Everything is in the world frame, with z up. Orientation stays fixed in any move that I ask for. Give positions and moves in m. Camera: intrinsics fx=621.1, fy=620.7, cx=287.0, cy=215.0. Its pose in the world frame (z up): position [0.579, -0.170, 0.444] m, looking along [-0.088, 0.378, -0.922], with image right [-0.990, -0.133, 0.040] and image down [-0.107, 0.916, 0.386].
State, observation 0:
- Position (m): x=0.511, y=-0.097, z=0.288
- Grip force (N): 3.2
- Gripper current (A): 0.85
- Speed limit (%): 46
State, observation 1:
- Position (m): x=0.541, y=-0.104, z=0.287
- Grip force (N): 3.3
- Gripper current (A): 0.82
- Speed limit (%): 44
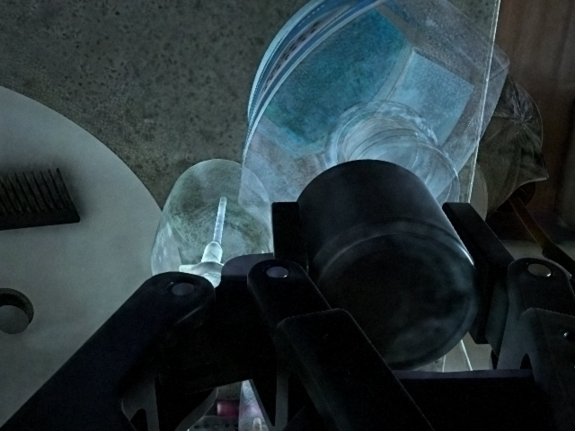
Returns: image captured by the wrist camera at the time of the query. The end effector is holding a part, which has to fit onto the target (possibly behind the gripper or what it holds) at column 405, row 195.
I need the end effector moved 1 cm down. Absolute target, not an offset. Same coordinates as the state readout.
x=0.541, y=-0.104, z=0.277
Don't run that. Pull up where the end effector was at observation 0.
x=0.511, y=-0.097, z=0.288
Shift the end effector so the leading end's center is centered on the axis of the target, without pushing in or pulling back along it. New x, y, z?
x=0.526, y=-0.108, z=0.287
